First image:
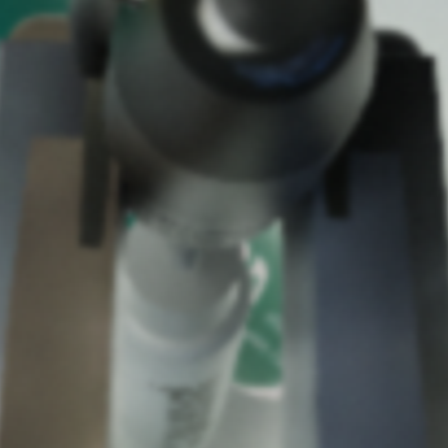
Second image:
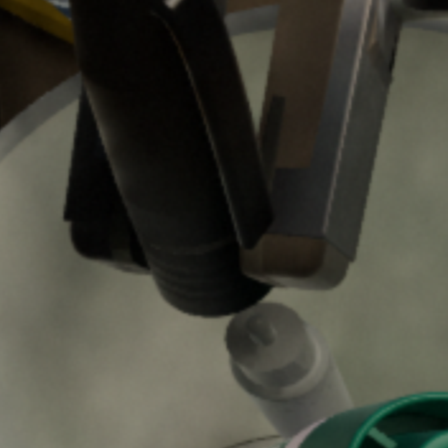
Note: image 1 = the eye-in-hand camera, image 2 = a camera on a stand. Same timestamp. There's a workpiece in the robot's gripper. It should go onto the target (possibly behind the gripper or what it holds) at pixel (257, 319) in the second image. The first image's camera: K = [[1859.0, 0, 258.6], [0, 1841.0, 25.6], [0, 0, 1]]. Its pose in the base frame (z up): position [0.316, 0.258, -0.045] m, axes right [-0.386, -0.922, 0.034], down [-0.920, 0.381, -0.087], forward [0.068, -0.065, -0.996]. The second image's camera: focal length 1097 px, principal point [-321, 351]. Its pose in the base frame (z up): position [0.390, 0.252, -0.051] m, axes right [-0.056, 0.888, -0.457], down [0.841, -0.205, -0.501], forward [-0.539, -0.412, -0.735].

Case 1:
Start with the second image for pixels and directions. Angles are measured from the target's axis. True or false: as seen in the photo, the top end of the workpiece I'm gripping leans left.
True

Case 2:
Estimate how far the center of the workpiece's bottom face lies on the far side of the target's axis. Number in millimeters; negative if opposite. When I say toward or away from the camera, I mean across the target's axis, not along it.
-5.1

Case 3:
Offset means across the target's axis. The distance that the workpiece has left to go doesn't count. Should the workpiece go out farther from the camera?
Yes

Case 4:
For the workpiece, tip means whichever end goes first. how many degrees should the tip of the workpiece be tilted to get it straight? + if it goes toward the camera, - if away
+4°

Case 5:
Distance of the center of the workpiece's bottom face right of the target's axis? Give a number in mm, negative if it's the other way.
-3.2
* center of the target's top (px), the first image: [184, 235]
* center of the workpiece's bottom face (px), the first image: [208, 147]
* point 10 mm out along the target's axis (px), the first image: [184, 239]
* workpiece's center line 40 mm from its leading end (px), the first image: [244, 40]
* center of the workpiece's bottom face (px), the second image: [216, 266]
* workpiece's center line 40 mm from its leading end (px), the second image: [140, 16]
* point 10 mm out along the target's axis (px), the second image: [250, 273]
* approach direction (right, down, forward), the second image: [0.46, 0.50, 0.73]
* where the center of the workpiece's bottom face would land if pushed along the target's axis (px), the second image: [232, 359]
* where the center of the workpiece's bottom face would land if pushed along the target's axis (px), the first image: [206, 153]

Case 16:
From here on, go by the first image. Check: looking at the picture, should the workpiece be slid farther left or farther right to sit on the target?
Farther left
